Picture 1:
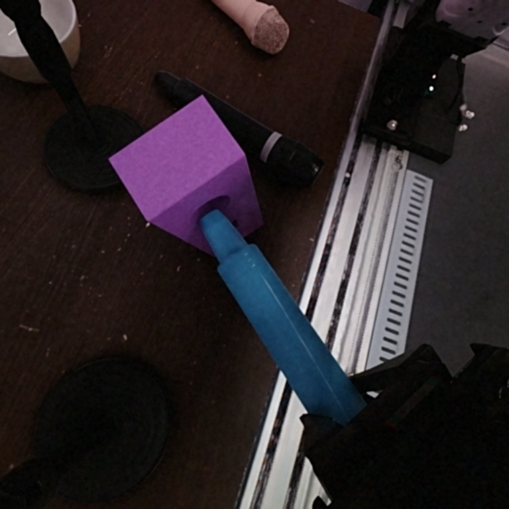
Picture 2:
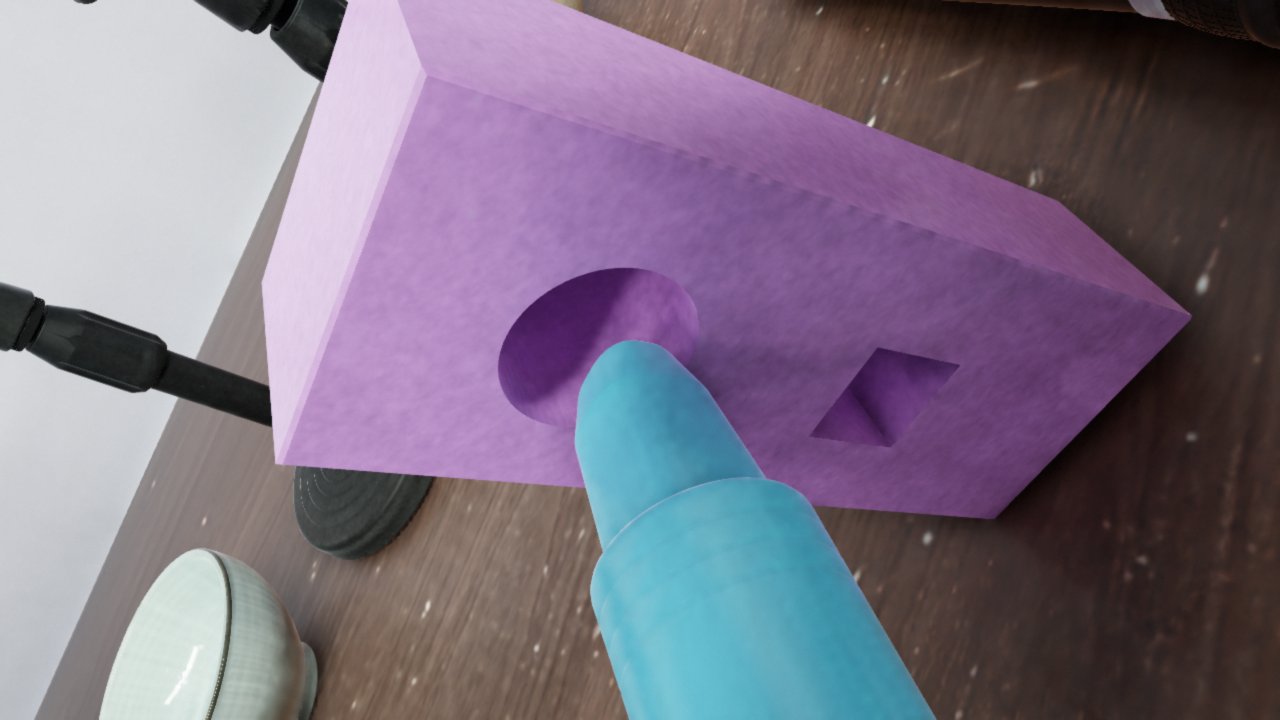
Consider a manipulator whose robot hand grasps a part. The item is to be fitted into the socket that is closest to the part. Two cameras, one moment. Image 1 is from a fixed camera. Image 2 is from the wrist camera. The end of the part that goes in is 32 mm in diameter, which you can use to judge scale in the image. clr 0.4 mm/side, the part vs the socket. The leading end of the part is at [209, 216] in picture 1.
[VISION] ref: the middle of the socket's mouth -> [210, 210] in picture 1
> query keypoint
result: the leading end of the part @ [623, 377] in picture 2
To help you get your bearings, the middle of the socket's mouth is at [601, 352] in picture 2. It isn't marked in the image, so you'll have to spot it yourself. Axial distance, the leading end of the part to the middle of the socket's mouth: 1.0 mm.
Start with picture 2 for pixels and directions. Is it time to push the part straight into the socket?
No. Move the part 1.5 mm left and 6.2 mm closer to the camera. Then guide it straight in.
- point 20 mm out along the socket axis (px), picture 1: [226, 233]
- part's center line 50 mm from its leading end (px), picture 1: [247, 274]
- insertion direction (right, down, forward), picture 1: [-0.55, -0.82, 0.16]
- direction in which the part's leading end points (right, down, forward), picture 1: [-0.55, -0.81, 0.18]
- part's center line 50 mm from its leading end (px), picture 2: [742, 648]
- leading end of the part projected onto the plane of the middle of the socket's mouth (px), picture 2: [621, 373]
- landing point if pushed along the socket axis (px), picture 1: [208, 215]
